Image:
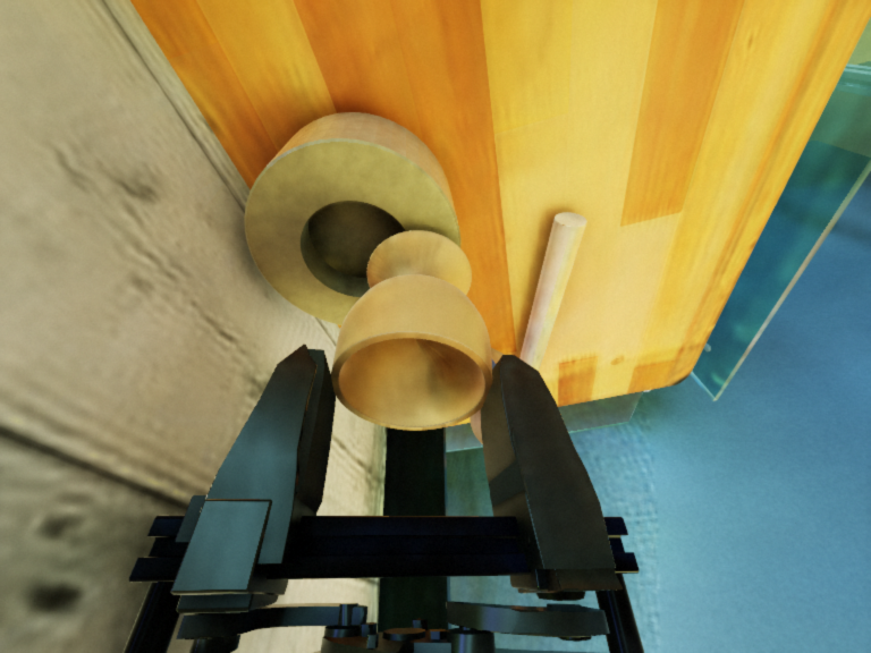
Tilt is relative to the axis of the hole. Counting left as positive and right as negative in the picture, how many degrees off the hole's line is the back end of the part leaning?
4°
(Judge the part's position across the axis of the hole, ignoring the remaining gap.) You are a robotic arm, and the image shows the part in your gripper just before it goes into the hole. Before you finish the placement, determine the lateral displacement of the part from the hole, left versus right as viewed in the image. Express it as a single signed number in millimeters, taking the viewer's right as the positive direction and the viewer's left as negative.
+25.4 mm
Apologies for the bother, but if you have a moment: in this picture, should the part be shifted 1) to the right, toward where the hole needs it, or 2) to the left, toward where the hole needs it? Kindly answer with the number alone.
2
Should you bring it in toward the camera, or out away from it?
In toward the camera
